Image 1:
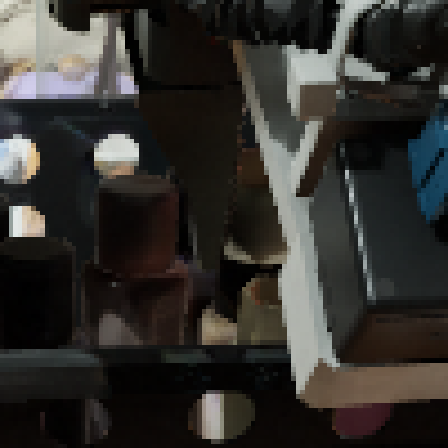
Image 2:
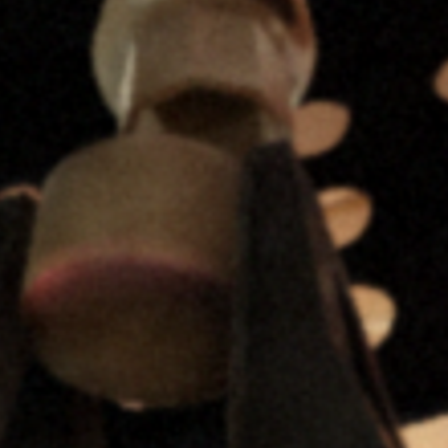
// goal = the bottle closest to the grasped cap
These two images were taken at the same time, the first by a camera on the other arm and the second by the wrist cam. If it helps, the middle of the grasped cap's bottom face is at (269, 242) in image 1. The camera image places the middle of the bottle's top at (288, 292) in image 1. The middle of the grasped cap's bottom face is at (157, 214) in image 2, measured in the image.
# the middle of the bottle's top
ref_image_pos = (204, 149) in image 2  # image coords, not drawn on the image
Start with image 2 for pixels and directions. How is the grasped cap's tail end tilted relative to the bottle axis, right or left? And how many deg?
Left, 3.7 degrees

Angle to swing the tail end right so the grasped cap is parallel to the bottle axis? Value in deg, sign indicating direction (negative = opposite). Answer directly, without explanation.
3.7

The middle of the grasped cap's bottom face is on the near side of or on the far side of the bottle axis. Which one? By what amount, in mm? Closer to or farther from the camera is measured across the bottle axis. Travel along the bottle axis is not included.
Far side, 0.1 mm

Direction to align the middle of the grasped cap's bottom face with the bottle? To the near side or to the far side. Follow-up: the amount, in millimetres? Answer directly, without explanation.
Near side, 0.1 mm

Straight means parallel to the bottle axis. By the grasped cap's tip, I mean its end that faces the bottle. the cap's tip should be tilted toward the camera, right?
no
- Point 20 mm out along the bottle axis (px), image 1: (295, 216)
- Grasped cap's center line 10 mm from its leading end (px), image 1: (270, 204)
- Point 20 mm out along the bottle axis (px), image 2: (205, 256)
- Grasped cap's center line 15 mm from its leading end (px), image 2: (145, 309)
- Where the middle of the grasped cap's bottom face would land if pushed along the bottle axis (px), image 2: (160, 149)
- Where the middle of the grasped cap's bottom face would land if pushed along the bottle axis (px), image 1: (265, 289)
